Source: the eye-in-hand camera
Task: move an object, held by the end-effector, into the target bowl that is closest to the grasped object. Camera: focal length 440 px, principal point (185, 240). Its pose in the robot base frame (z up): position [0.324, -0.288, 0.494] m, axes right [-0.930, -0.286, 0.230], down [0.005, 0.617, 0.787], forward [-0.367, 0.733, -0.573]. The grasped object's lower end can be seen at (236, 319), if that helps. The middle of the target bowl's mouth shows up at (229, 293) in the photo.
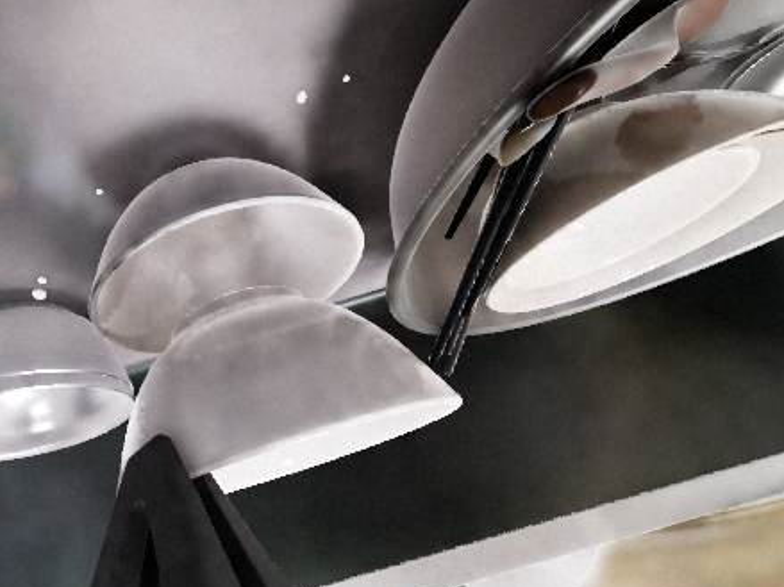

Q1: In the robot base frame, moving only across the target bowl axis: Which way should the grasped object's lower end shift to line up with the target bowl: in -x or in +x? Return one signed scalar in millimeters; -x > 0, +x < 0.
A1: 0.9
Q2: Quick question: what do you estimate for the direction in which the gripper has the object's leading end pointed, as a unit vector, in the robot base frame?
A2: [0.03, -0.03, -1.00]
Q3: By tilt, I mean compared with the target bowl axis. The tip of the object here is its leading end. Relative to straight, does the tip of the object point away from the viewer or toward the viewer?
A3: toward
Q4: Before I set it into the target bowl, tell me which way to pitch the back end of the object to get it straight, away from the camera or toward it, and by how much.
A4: Toward the camera by 2°
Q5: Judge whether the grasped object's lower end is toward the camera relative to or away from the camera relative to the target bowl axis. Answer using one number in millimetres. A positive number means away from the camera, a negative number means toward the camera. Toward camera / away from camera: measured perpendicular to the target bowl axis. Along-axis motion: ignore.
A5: -0.5
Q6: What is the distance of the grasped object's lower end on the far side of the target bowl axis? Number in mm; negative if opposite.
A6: -0.5
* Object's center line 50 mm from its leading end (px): (283, 453)
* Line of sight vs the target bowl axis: 63°
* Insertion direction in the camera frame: [-0.23, -0.79, 0.57]
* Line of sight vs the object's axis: 69°
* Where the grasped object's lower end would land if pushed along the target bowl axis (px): (227, 293)
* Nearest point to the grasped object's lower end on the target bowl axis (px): (238, 319)
